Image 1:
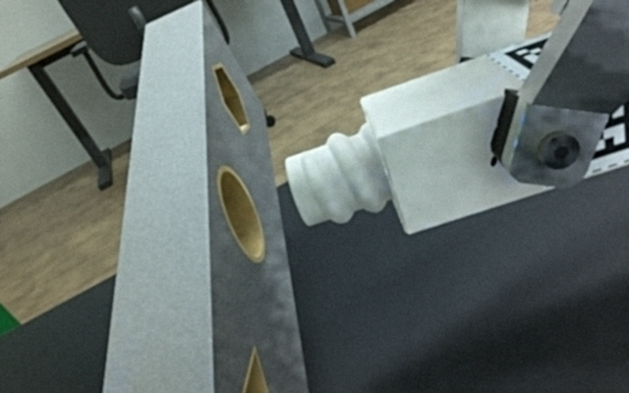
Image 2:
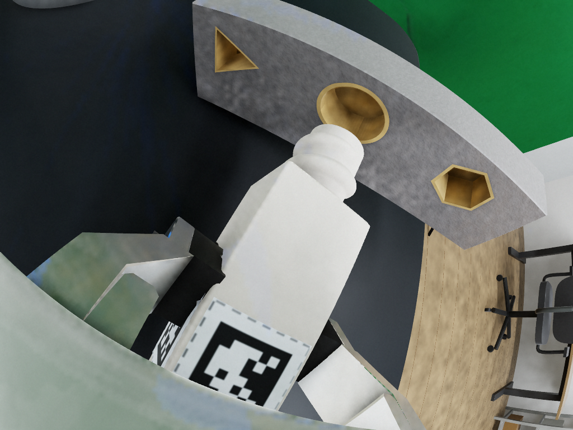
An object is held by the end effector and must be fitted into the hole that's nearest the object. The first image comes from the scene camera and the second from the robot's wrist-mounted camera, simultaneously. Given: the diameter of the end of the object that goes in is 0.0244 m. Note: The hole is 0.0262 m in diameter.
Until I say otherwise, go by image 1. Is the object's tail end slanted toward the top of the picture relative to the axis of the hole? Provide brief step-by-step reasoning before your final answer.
Leading end at (297, 192)
50 mm back along its center line: (469, 134)
If it were straight, that would be at (468, 126)
The difference has a component of 8.6 px toward the bottom of the picture
At about 3.71 px/mm, that's 8.6 / 3.71 = 2.3 mm
Its tail end leans asin(2.3 / 50) = 3° that way, so its leading end points toward the top of the picture
Answer: No
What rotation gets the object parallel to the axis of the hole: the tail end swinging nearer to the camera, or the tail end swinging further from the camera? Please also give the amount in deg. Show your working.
If it were straight, the object would be seen about 79° from end-on
It's seen about 82° from end-on
Its tail end leans 82 - 79 = 3° further from the camera, so its leading end points nearer to the camera
Answer: 3° nearer
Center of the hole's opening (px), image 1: (242, 213)
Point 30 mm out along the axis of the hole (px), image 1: (340, 175)
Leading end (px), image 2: (337, 144)
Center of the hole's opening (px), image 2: (351, 115)
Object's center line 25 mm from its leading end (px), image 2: (306, 202)
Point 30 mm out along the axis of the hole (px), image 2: (322, 170)
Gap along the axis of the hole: 16.9 mm
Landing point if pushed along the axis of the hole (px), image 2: (352, 116)
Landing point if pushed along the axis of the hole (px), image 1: (243, 213)
